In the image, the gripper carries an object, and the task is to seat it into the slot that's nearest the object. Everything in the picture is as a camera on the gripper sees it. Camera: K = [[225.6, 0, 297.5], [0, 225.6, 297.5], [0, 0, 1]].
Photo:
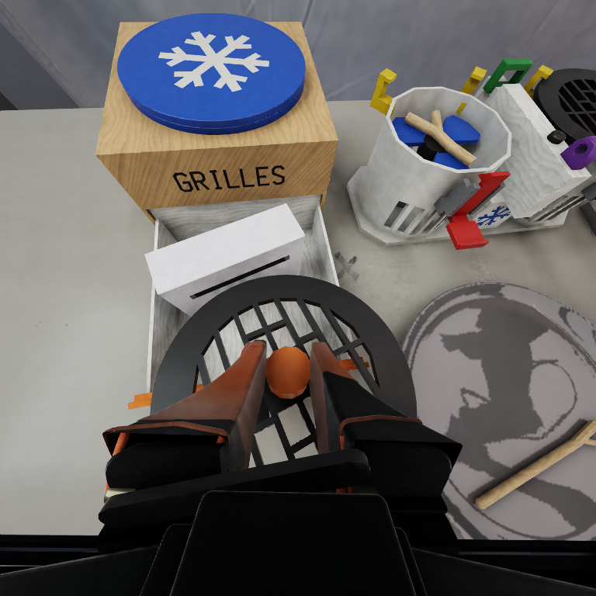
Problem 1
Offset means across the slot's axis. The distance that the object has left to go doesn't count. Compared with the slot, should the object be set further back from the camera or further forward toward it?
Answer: Further back
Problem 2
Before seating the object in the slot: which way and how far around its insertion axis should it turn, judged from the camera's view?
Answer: counterclockwise 5°
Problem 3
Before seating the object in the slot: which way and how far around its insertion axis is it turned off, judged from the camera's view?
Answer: clockwise 5°
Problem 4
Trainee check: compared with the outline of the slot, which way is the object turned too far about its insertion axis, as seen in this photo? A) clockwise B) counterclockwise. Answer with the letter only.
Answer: A
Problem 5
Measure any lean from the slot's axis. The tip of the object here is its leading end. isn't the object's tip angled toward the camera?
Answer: no
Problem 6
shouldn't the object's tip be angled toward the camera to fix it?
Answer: yes
